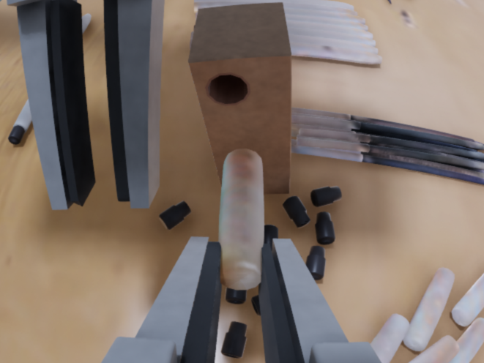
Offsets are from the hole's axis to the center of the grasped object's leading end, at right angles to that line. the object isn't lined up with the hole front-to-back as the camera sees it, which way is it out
back, away from the camera
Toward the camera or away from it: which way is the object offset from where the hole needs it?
Away
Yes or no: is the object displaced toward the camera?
No
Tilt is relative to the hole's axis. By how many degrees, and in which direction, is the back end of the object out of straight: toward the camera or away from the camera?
12.0°, toward the camera
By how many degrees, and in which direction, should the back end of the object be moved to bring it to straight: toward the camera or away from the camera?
12.0°, away from the camera
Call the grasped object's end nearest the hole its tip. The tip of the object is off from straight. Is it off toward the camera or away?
away
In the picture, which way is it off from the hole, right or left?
right
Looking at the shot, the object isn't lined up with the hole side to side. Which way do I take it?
Left
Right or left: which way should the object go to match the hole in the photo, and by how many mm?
Left, 5 mm
